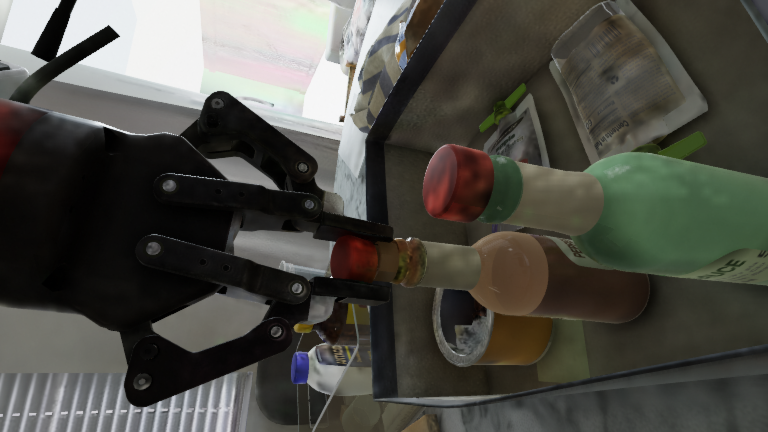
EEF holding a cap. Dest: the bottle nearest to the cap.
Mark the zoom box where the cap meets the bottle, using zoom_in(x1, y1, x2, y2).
zoom_in(310, 210, 410, 310)
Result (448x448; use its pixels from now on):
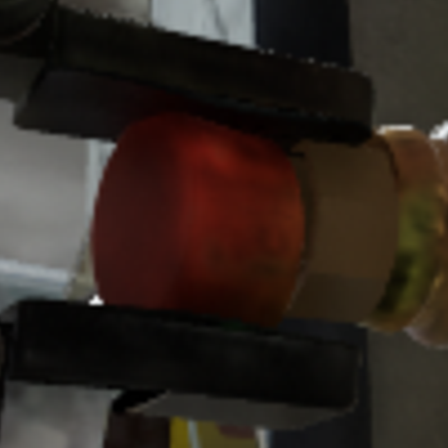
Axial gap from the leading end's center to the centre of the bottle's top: 4.9 mm
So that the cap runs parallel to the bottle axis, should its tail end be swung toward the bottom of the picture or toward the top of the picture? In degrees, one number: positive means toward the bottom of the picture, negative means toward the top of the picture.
5
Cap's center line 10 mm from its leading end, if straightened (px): (157, 235)
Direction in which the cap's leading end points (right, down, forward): [0.81, 0.23, 0.54]
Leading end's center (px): (242, 244)
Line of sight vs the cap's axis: 58°
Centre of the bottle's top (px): (284, 225)
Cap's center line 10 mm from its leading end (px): (166, 229)
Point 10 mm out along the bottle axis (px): (200, 216)
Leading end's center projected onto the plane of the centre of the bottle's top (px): (283, 248)
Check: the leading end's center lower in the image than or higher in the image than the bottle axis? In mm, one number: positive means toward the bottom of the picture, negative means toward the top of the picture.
2.6
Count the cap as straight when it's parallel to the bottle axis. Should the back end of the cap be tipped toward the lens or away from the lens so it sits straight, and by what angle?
Away from the lens, 13°
